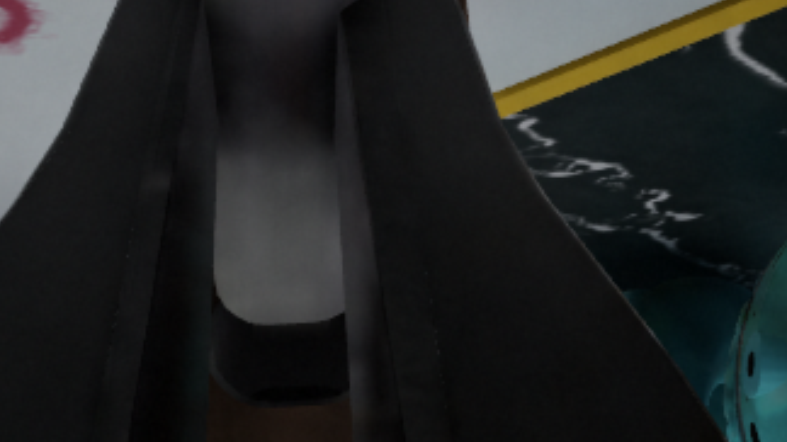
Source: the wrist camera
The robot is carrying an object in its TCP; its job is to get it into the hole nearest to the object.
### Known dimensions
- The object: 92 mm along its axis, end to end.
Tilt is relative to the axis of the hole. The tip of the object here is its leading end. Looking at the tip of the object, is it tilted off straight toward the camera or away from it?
Toward

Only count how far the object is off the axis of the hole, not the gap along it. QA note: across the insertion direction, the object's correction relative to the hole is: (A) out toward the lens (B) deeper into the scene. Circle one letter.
A
